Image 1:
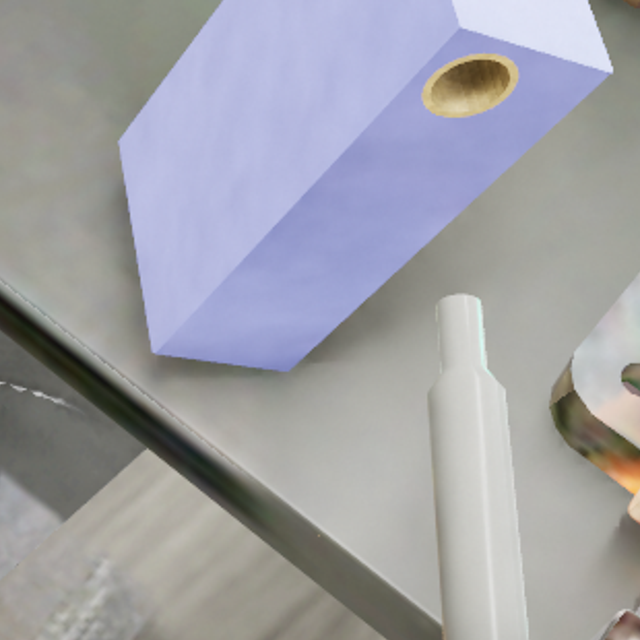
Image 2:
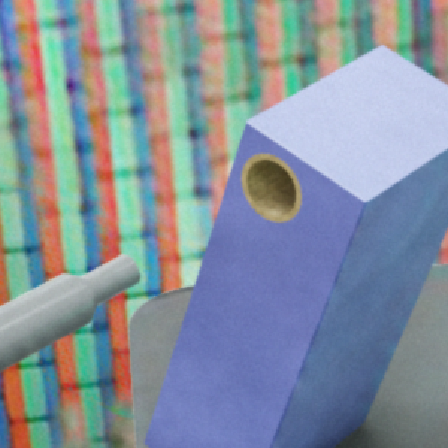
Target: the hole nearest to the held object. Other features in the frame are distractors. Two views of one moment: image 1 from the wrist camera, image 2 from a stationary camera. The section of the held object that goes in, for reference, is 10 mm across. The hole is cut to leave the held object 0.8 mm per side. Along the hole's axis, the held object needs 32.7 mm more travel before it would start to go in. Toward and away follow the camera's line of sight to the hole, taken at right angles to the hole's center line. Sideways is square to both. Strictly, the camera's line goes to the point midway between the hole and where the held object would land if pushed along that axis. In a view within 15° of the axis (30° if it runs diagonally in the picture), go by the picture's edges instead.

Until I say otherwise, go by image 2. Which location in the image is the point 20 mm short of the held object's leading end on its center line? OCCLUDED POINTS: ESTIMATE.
(44, 315)
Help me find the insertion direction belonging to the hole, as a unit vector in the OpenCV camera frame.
[0.64, -0.38, 0.67]
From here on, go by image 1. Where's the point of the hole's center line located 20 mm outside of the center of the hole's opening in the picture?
(505, 201)
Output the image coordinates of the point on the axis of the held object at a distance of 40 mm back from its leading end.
(482, 595)
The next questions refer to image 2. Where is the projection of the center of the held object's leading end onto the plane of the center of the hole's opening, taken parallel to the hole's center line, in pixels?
(236, 203)
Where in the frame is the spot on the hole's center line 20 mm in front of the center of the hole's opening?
(207, 227)
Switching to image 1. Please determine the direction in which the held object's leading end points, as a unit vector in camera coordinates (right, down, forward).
[-0.01, -0.89, 0.45]
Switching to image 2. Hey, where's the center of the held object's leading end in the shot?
(129, 269)
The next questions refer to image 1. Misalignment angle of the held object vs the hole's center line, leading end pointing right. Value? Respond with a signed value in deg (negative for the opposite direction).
9.5
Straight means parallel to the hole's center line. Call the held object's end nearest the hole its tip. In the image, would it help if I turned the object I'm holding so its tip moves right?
No
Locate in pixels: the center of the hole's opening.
(470, 86)
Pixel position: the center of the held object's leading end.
(458, 305)
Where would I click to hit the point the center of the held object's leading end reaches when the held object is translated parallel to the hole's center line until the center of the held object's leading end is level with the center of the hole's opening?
(404, 112)
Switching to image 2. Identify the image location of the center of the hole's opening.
(271, 188)
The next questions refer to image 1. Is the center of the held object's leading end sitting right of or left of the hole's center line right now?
left
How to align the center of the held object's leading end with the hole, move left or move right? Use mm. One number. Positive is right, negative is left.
9.9
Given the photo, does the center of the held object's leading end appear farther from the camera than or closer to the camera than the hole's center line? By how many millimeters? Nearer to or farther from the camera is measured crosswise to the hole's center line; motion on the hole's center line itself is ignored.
farther, 1.1 mm
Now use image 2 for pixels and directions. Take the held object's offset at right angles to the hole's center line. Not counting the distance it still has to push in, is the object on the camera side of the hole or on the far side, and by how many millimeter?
On the far side, 9.9 mm.
